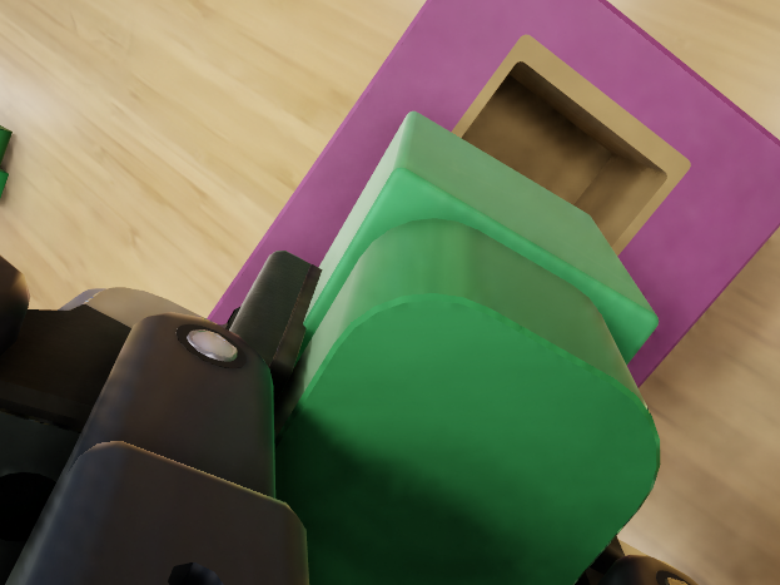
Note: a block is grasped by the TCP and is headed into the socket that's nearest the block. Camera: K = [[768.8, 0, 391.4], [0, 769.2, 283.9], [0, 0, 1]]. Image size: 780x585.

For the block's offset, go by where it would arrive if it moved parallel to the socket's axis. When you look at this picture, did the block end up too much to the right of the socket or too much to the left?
left
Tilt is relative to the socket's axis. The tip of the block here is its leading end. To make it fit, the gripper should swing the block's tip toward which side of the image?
Left
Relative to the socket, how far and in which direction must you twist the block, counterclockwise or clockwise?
Twist it 6° clockwise.
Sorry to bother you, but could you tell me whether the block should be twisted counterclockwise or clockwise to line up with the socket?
Clockwise
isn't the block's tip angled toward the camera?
yes
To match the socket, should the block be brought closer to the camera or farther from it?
Closer
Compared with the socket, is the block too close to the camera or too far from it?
Too far
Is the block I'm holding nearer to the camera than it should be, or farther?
It's farther than it should be.
